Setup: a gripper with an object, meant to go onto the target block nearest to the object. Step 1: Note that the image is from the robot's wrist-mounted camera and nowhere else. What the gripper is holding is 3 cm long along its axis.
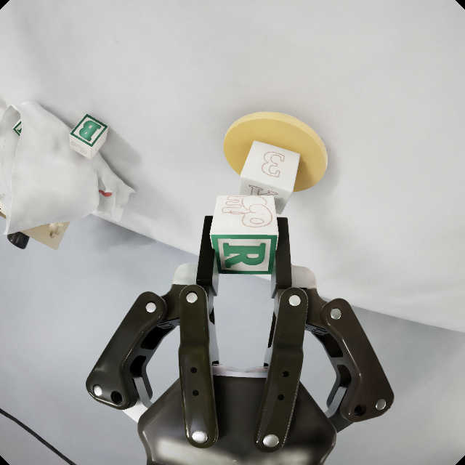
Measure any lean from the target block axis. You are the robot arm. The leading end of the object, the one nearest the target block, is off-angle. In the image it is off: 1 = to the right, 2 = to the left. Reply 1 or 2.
2
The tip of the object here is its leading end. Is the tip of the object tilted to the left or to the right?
The tip is tilted to the left.
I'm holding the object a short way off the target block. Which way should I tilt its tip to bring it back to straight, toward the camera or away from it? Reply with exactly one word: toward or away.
toward
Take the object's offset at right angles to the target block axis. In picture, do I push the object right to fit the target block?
Yes
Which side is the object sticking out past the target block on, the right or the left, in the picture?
left
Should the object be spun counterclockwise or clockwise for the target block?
Clockwise
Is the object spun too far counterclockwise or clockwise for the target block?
Counterclockwise
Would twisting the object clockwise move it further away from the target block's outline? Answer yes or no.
No
